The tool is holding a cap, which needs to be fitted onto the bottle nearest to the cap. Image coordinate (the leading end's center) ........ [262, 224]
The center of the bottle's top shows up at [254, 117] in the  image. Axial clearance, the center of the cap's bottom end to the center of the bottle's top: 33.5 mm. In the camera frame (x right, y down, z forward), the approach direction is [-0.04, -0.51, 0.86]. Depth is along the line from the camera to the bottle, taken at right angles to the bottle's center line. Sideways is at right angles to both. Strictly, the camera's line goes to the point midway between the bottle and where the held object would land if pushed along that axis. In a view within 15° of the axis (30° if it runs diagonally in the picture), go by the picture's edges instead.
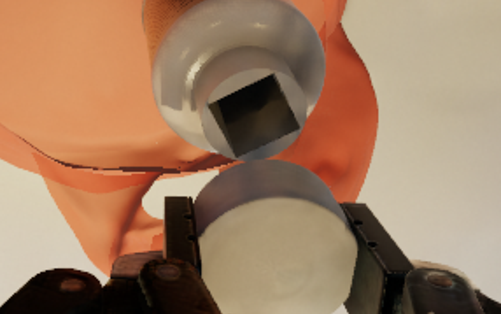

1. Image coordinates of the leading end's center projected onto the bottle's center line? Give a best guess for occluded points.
[282, 182]
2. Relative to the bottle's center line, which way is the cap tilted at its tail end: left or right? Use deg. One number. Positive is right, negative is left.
-3
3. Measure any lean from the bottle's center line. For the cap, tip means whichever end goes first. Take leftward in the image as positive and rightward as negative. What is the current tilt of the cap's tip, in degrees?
-3°
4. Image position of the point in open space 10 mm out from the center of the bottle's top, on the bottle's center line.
[262, 134]
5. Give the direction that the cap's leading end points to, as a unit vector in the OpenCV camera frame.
[0.05, -0.43, 0.90]
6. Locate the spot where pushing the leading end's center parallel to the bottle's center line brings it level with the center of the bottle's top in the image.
[238, 154]
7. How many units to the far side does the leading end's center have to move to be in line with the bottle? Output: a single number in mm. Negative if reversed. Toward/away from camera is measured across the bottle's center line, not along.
-10.6
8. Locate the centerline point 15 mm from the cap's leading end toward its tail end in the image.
[271, 259]
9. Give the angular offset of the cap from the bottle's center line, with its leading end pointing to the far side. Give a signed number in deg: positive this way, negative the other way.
7
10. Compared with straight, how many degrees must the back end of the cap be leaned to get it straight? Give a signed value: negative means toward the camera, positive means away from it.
+7°
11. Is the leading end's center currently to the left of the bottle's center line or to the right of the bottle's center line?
Left
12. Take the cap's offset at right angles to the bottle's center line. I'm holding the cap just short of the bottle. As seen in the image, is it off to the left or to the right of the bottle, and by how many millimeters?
To the left, 8.4 mm
